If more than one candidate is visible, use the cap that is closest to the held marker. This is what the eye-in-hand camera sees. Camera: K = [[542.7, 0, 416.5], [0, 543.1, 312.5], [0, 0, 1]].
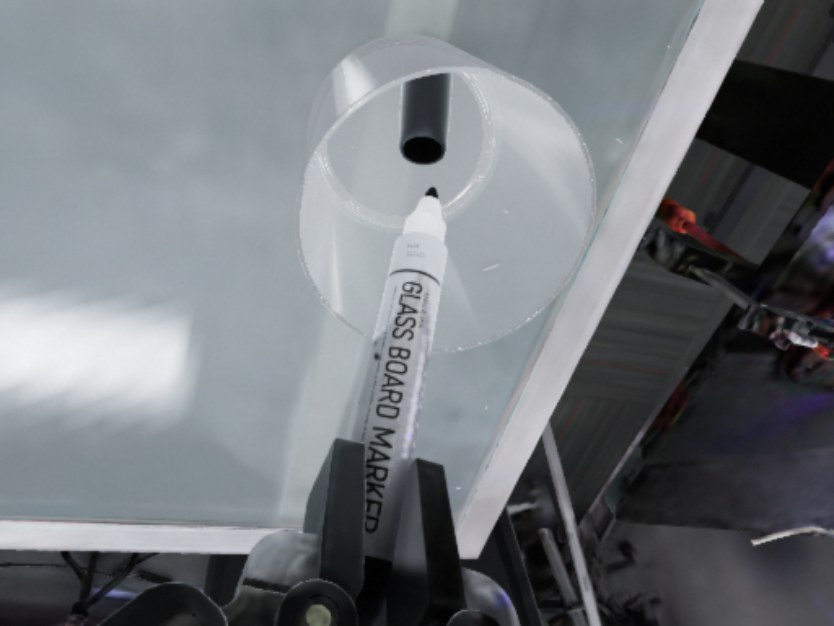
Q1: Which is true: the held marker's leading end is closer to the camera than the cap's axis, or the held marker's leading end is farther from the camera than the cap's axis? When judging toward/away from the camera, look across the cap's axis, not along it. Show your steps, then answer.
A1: Leading end at (433,187), cap at (422,150)
Gap along the axis ≈ 16.7 mm
Pushed straight in, it lands at (435,146)
Its miss has a component of 4.8 px closer to the camera
Scale that way ≈ 2.02 px/mm
Offset = 4.8 / 2.02 = 2.4 mm
Answer: Closer
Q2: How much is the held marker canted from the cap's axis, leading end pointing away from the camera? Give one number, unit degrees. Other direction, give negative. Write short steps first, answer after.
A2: If it were straight, the held marker would be seen about 54° from end-on
It's seen about 48° from end-on
Its tail end leans 54 - 48 = 6° closer to the camera, so its leading end points farther from the camera
Answer: +6
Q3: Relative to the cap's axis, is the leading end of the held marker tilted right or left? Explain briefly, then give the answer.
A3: Leading end at (433,187)
50 mm back along its center line: (406,324)
If it were straight, that would be at (425,334)
The difference has a component of 19.7 px left
At about 3.6 px/mm, that's 19.7 / 3.6 = 5.5 mm
Its tail end leans asin(5.5 / 50) = 6° that way, so its leading end points right
Answer: Right
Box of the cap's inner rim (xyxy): [402, 136, 442, 163]
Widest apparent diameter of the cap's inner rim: 40 px
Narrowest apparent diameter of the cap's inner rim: 27 px
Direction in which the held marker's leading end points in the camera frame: [0.16, -0.86, 0.49]
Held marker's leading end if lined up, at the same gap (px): (419,191)
